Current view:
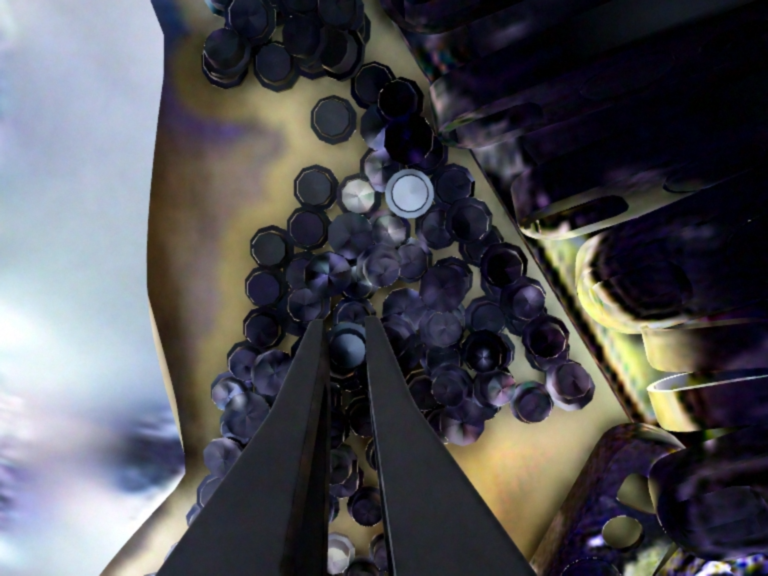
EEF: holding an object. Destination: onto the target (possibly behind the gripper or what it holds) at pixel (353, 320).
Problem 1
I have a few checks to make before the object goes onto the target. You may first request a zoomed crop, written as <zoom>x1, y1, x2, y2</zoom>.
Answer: <zoom>300, 280, 400, 380</zoom>
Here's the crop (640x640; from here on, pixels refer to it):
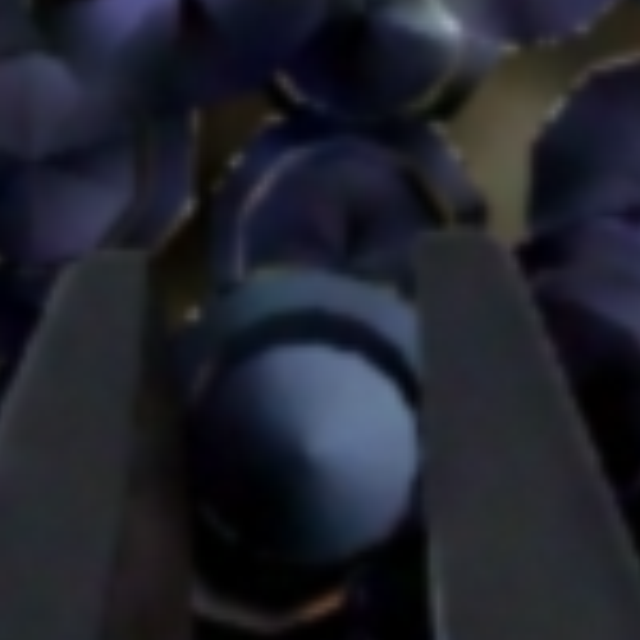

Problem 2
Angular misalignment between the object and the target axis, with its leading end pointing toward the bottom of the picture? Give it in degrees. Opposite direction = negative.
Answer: -4

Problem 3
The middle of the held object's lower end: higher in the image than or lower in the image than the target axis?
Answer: Lower

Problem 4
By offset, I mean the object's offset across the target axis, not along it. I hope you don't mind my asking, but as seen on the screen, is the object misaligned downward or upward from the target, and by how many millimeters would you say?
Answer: Downward, 4.7 mm

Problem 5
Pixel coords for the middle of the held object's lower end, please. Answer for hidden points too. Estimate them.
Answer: (308, 412)

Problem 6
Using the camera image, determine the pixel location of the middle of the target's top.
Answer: (342, 261)

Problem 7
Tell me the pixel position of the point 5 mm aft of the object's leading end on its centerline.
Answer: (306, 452)

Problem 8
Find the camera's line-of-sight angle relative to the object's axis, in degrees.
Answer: 19

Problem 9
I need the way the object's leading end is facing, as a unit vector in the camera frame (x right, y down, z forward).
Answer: [-0.05, -0.22, 0.97]

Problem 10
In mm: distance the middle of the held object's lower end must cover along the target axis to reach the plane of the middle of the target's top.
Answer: Hard to tell from nearly end-on: roughly 0 to 12 mm. A look from the side would help.

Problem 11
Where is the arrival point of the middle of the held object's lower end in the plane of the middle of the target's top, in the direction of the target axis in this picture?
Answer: (322, 365)

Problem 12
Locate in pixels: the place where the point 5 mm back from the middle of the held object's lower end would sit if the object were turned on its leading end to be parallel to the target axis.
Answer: (298, 445)

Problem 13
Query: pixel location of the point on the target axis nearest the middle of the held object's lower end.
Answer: (329, 303)
